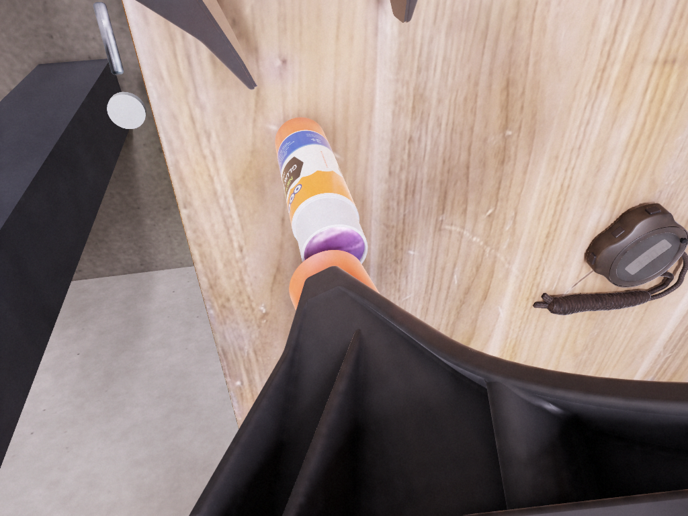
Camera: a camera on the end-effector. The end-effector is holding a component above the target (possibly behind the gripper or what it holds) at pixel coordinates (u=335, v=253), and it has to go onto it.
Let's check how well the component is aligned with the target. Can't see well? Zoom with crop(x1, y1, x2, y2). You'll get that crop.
crop(260, 170, 440, 350)
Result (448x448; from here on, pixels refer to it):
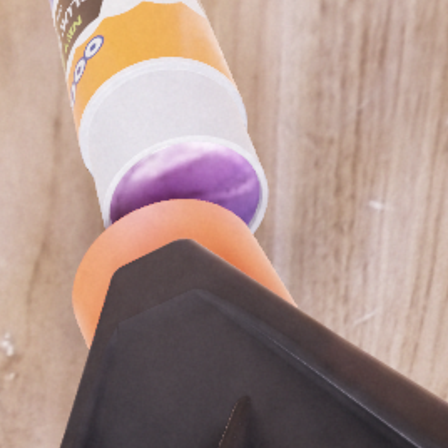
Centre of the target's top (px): [186, 206]
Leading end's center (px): [167, 282]
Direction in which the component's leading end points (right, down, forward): [-0.31, -0.51, 0.80]
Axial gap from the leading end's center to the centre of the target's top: 11.9 mm
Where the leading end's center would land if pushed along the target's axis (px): [153, 230]
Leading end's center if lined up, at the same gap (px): [203, 258]
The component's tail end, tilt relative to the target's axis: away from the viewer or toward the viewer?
Toward
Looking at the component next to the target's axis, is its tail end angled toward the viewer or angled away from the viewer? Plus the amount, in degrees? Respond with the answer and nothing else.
Toward, 4°
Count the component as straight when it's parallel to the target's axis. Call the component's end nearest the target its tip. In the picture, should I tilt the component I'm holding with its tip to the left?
No
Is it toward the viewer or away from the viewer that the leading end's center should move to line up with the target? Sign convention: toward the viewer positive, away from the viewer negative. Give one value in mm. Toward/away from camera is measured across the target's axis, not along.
2.5
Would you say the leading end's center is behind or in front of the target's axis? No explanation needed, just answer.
Behind
